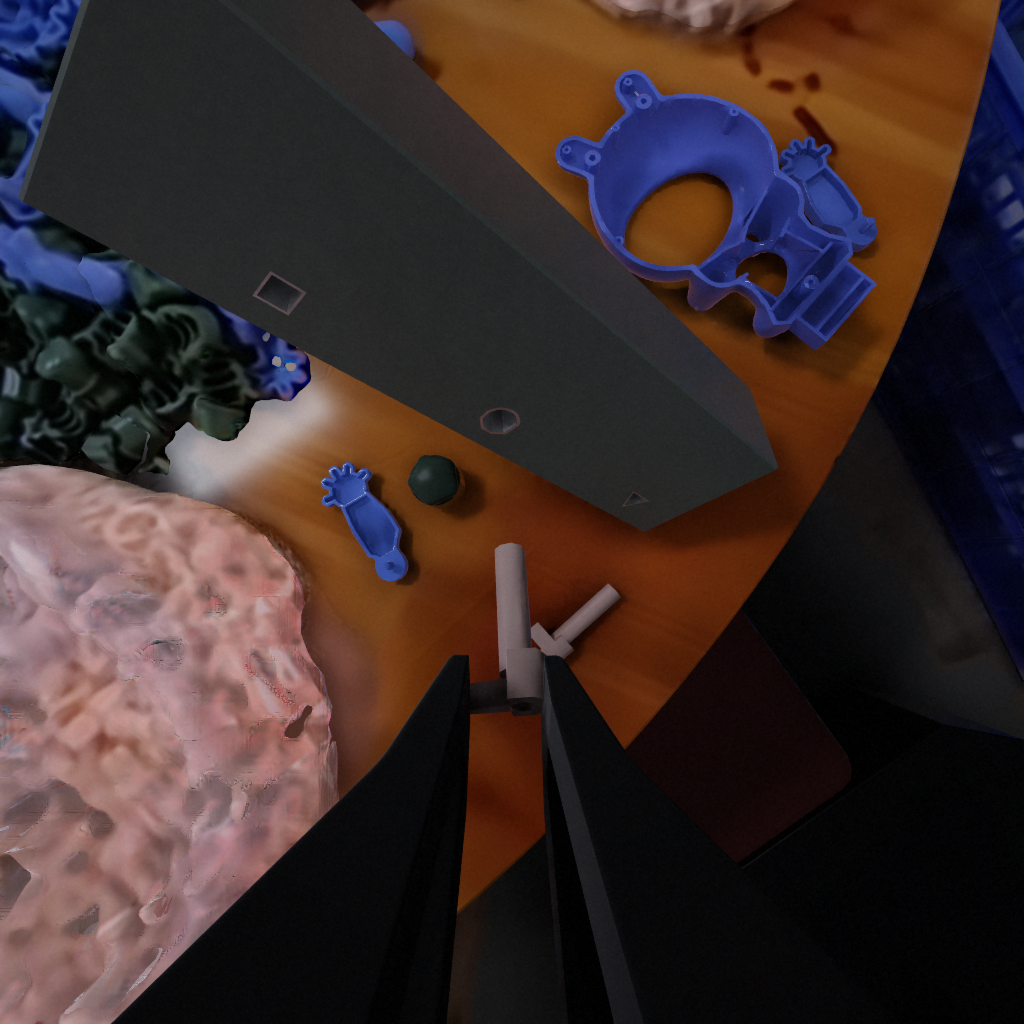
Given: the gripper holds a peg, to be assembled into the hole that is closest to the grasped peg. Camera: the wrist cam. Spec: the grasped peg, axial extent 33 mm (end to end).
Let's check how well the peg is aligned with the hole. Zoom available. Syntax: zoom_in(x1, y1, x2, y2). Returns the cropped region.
zoom_in(340, 340, 700, 700)
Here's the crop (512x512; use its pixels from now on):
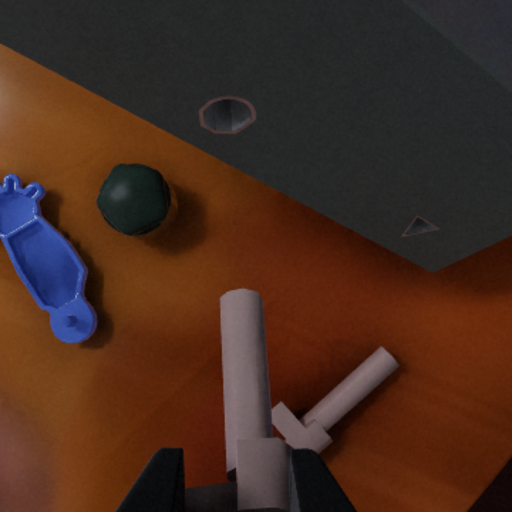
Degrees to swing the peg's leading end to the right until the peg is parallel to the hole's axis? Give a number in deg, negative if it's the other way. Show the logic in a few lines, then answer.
Leading end at [241, 301]
30 mm back along its center line: [251, 502]
If it were straight, that would be at [256, 510]
The difference has a component of 4.2 px to the left
At about 7.96 px/mm, that's 4.2 / 7.96 = 0.5 mm
Its tail end leans asin(0.5 / 30) = 1° that way, so its leading end points to the right
=> -1
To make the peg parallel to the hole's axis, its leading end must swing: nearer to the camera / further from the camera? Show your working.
Leading end at [241, 301]
30 mm back along its center line: [251, 502]
If it were straight, that would be at [256, 510]
The difference has a component of 6.7 px nearer to the camera
At about 2.08 px/mm, that's 6.7 / 2.08 = 3.2 mm
Its tail end leans asin(3.2 / 30) = 6° that way, so its leading end points further from the camera
=> nearer
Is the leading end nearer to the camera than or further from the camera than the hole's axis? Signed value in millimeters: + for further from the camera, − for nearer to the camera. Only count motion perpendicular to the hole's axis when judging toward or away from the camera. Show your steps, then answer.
Leading end at [241, 301], hole at [227, 115]
Gap along the axis ≈ 32.5 mm
Pushed straight in, it lands at [228, 126]
Its miss has a component of 10.5 px further from the camera
Scale that way ≈ 3.93 px/mm
Offset = 10.5 / 3.93 = 2.7 mm
=> 2.7
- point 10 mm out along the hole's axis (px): [230, 165]
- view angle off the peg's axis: 56°
